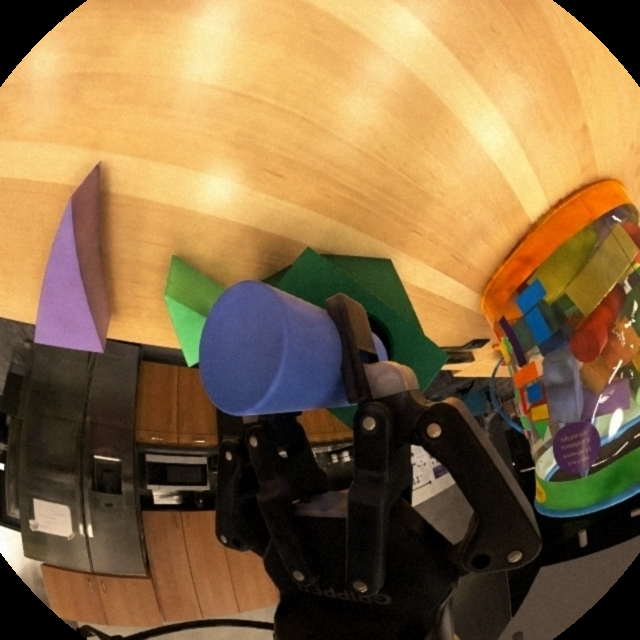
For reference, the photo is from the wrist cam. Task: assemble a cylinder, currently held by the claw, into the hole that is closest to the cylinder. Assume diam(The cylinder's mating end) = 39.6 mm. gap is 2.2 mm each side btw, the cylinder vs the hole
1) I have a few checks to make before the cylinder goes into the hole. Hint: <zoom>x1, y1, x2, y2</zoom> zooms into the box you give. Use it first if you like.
<zoom>100, 210, 480, 590</zoom>
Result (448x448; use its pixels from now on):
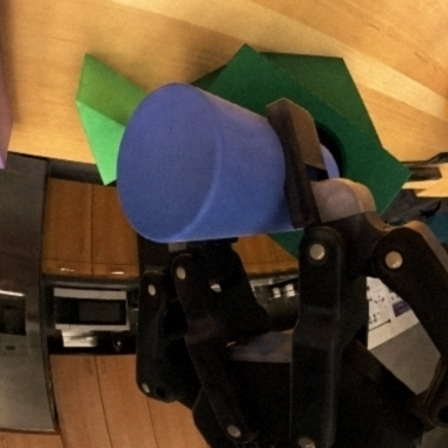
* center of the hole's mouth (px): (299, 165)
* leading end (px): (296, 183)
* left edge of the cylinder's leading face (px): (257, 184)
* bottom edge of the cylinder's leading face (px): (294, 229)
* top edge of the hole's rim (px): (298, 117)
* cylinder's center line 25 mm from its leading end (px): (266, 177)
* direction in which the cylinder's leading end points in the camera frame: [0.54, 0.22, 0.81]
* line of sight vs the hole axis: 2°

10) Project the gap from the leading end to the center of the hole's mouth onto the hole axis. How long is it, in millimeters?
Unclear when looking along the axis: roughly 2 to 18 mm. A look from the side would help.
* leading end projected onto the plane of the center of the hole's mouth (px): (297, 182)
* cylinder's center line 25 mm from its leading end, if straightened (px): (296, 184)

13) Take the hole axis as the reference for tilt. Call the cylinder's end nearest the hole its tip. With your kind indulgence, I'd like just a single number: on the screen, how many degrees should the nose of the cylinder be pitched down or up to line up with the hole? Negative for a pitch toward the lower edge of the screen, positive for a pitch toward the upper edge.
+6°

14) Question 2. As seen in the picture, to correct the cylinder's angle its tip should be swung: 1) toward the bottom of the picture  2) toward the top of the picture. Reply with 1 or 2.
2

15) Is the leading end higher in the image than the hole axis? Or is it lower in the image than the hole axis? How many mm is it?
7.8 mm lower

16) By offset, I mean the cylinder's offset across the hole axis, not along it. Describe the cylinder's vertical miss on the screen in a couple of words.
Too far down

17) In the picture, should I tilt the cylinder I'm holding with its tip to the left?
Yes

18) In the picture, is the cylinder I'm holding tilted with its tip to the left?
No
